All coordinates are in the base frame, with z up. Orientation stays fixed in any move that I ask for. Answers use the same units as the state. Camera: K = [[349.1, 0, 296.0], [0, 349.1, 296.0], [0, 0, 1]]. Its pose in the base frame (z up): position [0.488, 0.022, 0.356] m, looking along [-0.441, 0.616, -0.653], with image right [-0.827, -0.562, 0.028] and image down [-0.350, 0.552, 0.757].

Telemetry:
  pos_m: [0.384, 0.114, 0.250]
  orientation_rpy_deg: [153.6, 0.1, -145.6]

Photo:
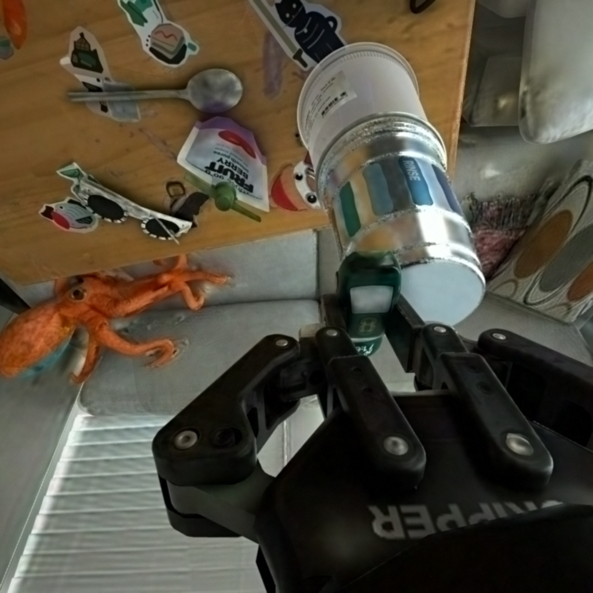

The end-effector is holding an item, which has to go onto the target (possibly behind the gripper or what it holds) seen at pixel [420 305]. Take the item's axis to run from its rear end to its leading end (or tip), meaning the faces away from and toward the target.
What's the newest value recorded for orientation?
[153.6, 0.1, -145.6]

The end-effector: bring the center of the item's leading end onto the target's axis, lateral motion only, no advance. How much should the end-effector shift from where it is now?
[-0.033, -0.012, 0.000]

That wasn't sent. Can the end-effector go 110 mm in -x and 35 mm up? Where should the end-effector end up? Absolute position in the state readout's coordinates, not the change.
[0.274, 0.114, 0.285]
